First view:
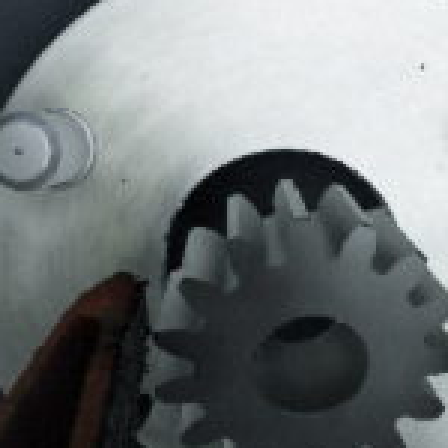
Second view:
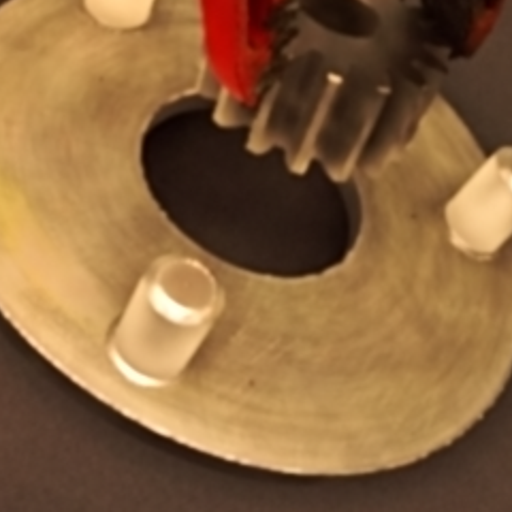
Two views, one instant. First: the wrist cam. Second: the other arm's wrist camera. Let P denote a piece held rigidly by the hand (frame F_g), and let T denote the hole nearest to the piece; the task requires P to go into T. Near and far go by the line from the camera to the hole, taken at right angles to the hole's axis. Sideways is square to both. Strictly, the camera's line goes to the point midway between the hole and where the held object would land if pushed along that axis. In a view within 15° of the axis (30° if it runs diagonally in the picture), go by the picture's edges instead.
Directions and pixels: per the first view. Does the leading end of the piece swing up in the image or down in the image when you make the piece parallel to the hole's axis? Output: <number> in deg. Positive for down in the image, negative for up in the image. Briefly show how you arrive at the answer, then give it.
Leading end at (294, 301)
20 mm back along its center line: (307, 352)
If it were straight, that would be at (306, 335)
The difference has a component of 16.4 px down in the image
At about 6.67 px/mm, that's 16.4 / 6.67 = 2.5 mm
Its back end leans asin(2.5 / 20) = 7° that way, so its leading end points up in the image
Answer: 7
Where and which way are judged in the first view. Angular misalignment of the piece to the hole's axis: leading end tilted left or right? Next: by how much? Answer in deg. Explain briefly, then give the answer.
Leading end at (294, 301)
20 mm back along its center line: (307, 352)
If it were straight, that would be at (306, 335)
The difference has a component of 1.3 px right
At about 7.14 px/mm, that's 1.3 / 7.14 = 0.2 mm
Its back end leans asin(0.2 / 20) = 1° that way, so its leading end points left
Answer: 1° left
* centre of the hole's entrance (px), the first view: (284, 271)
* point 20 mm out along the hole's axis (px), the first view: (291, 293)
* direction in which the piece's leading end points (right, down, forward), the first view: [0.03, -0.02, 1.00]
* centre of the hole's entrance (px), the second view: (255, 177)
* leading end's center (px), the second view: (302, 102)
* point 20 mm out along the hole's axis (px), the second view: (287, 123)
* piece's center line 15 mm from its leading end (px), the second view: (324, 48)
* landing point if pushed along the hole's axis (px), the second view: (257, 179)
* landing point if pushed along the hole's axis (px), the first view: (283, 268)
